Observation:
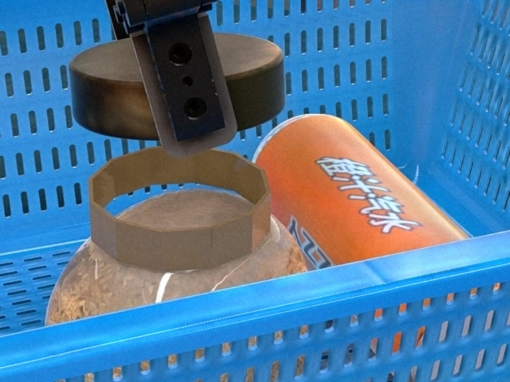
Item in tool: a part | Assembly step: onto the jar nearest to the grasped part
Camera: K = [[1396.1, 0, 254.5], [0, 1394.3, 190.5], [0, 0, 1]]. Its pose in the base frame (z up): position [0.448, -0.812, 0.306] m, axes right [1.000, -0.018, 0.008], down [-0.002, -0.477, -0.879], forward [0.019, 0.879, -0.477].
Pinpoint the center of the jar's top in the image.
[178, 185]
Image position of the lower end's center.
[179, 110]
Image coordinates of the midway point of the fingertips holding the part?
[181, 111]
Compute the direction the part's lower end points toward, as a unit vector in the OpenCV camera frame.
[0.04, 0.94, 0.33]
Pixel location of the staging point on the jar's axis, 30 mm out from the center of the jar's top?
[176, 100]
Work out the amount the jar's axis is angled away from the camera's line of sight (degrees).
61.7
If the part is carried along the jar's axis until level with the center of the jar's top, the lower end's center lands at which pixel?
[181, 186]
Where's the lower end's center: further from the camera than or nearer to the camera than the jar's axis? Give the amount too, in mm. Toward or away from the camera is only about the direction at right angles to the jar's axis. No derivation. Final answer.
0.5 mm nearer
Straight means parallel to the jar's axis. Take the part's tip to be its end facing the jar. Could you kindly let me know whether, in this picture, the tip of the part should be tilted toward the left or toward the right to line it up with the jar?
The tip should be tilted toward the left.
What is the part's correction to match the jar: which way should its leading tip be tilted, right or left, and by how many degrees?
Left, 2.4 degrees
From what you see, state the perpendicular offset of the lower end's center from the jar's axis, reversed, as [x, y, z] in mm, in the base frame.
[-0.8, 0.5, 0.0]
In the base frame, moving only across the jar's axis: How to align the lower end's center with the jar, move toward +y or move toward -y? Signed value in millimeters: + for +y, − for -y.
0.5
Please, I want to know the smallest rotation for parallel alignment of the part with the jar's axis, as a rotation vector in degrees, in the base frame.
[9, 3, 0]
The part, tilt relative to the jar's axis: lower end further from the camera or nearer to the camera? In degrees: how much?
9.3° nearer
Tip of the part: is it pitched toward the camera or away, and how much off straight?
Toward, 9.3°
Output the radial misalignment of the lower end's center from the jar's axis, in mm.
0.9
